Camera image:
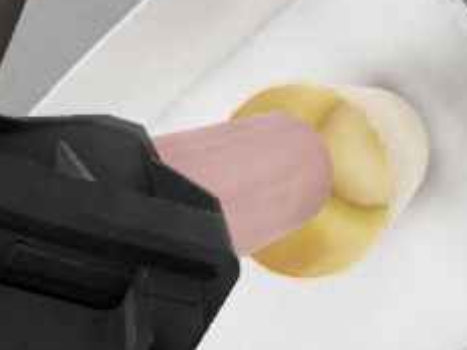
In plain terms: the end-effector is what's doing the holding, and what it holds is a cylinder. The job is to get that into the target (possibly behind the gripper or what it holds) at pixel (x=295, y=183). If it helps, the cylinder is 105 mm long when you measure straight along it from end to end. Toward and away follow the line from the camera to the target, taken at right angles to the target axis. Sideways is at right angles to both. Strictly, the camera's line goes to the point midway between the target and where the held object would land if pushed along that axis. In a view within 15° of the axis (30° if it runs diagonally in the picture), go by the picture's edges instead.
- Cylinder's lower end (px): (278, 170)
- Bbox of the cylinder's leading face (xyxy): [226, 111, 334, 228]
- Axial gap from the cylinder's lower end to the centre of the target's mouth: 3.9 mm
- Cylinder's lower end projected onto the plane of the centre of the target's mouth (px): (283, 168)
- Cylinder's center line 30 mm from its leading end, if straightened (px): (235, 186)
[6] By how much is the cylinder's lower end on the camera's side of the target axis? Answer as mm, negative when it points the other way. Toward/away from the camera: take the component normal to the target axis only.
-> -2.6
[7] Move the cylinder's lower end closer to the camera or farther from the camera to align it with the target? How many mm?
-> Closer, 2.6 mm
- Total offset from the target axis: 7.4 mm
